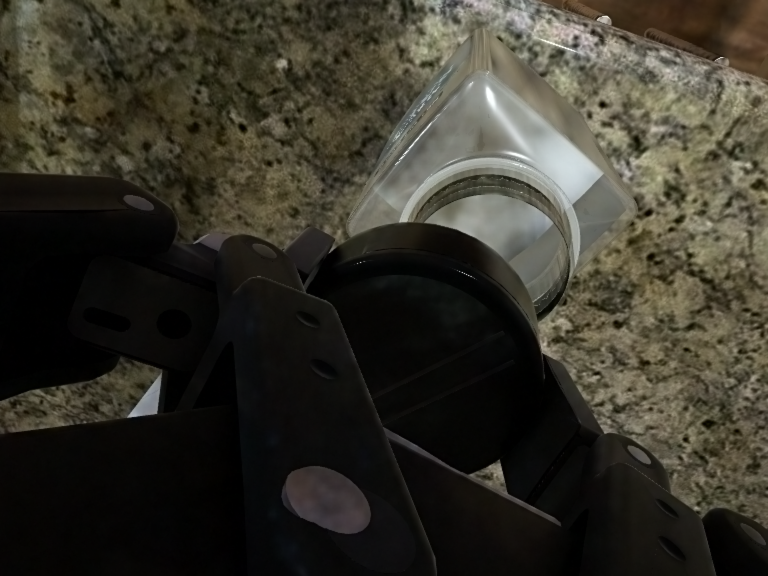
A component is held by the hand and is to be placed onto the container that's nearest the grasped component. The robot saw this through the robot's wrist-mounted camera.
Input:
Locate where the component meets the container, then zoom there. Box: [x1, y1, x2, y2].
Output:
[200, 80, 640, 520]
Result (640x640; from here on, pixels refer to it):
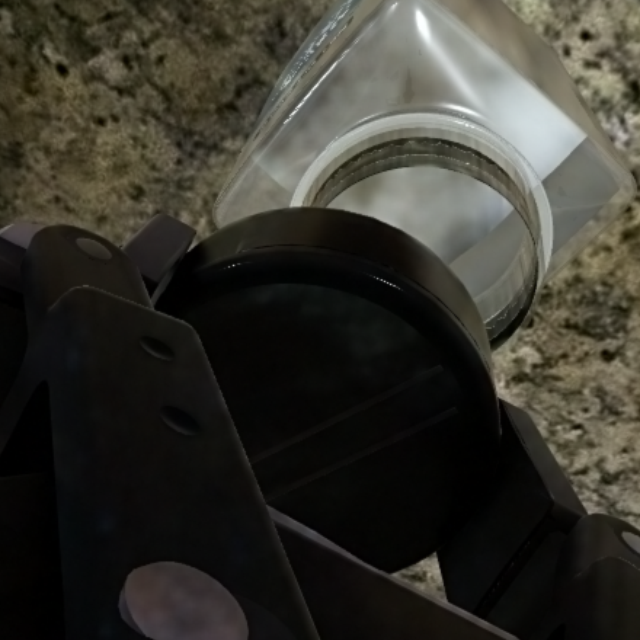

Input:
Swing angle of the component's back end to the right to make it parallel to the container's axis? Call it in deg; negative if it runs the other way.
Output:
1.1

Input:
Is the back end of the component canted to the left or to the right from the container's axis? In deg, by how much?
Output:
1.1° left

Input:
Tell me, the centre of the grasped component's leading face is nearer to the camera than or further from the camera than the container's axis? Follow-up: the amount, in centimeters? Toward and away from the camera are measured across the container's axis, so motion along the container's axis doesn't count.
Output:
0.19 cm nearer

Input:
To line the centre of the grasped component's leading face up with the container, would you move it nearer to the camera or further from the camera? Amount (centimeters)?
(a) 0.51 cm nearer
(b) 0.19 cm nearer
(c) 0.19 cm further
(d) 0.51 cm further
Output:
c

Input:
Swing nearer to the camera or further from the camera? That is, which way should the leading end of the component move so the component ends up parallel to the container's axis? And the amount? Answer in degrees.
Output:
4.0° nearer

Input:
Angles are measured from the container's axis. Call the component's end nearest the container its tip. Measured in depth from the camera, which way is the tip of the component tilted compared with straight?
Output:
Away from the camera
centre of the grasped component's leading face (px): (314, 369)
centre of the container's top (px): (416, 277)
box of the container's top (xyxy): [293, 159, 544, 380]
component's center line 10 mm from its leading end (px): (306, 402)
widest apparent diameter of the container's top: 251 px
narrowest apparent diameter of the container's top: 220 px
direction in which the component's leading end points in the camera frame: [0.16, -0.42, 0.89]
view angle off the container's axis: 27.3°
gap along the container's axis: 3.81 cm
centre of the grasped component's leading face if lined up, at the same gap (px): (417, 388)
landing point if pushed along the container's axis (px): (332, 262)
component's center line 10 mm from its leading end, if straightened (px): (307, 406)
